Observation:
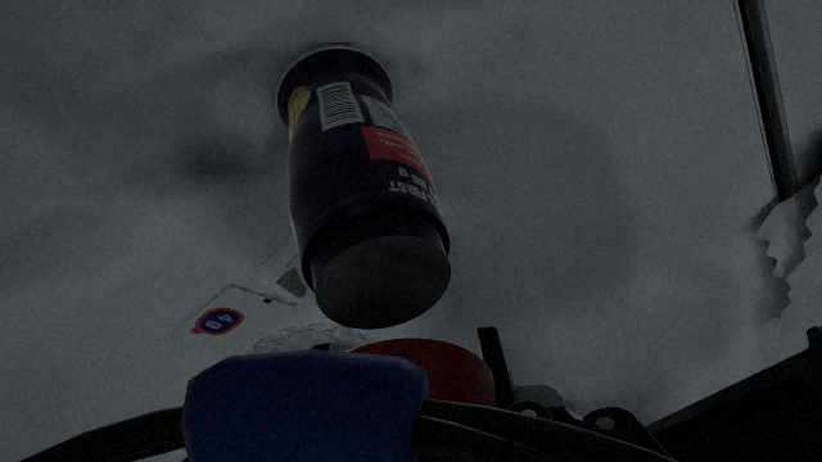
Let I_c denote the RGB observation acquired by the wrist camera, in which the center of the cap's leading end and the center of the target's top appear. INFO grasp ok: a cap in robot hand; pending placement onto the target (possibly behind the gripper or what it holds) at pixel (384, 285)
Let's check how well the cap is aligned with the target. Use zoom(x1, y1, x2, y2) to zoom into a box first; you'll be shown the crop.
zoom(280, 152, 590, 462)
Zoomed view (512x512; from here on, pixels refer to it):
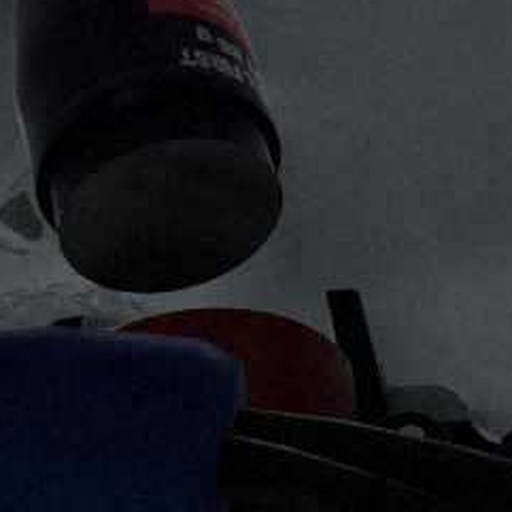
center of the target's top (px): [172, 221]
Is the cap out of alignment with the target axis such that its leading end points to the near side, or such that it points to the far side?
far side
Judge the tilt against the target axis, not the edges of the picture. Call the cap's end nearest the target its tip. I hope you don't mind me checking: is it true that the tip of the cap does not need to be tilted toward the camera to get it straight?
No
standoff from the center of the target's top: 29 mm
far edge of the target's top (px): [189, 288]
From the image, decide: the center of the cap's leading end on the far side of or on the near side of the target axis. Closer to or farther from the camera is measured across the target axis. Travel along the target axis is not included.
far side
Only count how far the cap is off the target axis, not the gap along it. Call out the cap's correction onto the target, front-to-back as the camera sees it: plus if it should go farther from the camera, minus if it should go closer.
-13 mm
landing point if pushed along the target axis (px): [174, 264]
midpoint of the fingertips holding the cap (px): [209, 333]
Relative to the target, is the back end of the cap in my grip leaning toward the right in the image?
No
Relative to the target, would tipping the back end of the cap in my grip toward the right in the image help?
Yes
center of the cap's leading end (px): [207, 394]
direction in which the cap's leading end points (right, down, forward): [-0.06, -0.69, 0.72]
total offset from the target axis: 13 mm
